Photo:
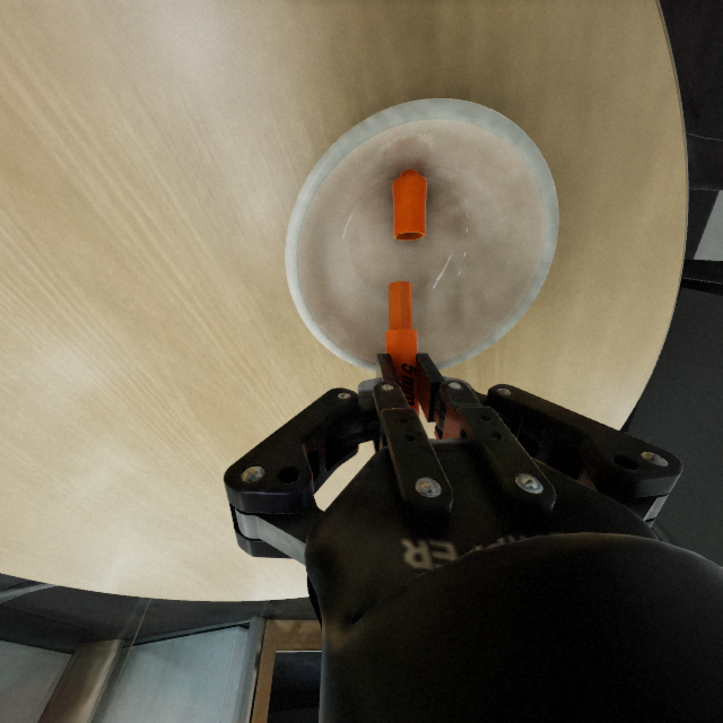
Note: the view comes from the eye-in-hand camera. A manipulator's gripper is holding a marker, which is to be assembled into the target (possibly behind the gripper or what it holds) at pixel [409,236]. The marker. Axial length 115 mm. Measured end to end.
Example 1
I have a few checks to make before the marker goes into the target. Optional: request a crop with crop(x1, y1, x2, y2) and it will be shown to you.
crop(300, 180, 500, 380)
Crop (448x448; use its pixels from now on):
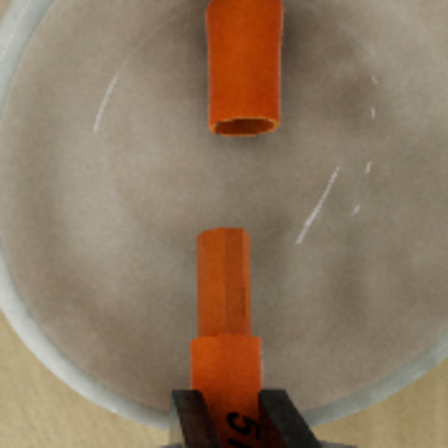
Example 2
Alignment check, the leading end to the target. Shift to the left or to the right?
Right
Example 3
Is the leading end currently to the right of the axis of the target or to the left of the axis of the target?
Left
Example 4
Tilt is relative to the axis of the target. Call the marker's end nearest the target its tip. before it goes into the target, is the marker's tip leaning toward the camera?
no
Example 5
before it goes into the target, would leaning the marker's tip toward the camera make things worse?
no
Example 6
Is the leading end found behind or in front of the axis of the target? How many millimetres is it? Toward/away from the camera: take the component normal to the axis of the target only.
Can't tell exactly from this view: somewhere between 6.0 mm in front and 4.0 mm behind. I'd look again from closer, or from another side.
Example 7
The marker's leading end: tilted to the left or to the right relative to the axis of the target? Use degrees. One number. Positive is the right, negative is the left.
-1
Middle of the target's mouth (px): [244, 127]
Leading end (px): [222, 235]
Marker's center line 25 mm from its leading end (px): [224, 332]
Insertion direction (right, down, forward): [-0.02, -0.99, -0.12]
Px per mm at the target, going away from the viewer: 1.1
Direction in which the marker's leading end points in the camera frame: [-0.01, -1.00, 0.07]
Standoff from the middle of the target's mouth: 25.7 mm
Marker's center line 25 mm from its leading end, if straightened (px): [222, 334]
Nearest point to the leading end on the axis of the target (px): [243, 233]
